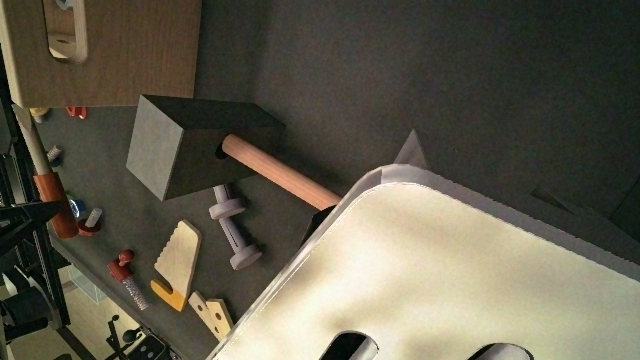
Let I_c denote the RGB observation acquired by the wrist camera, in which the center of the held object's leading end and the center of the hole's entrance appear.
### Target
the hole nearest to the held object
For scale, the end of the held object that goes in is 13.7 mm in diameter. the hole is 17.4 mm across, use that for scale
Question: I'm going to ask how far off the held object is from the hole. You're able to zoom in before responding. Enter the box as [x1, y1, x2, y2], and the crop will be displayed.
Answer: [170, 110, 280, 220]
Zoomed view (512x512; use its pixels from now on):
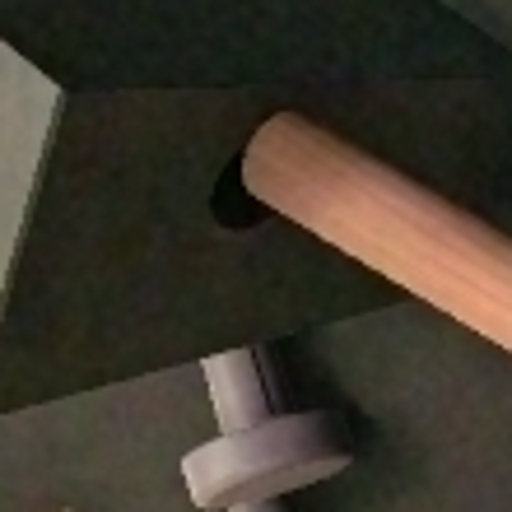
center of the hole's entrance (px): (260, 180)
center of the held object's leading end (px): (271, 149)
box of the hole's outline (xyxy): [210, 130, 306, 230]
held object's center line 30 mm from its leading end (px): (444, 251)
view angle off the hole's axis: 56.0°
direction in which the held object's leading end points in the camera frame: [-0.85, -0.49, 0.18]
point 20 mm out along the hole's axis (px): (356, 257)
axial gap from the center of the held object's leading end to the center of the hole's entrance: 3.0 mm
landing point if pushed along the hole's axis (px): (256, 137)
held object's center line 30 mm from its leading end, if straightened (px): (424, 269)
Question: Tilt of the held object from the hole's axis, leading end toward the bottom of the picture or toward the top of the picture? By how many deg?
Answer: down, 6.9°
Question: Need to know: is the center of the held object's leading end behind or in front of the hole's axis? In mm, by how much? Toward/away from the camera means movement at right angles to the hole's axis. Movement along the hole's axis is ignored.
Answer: in front, 7.5 mm
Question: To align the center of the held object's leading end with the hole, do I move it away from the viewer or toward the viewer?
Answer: away
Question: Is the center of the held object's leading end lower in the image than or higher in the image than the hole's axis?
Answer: higher
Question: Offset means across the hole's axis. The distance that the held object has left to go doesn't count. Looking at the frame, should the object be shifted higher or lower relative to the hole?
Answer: Lower
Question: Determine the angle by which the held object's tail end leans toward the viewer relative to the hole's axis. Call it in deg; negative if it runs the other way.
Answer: -3.4
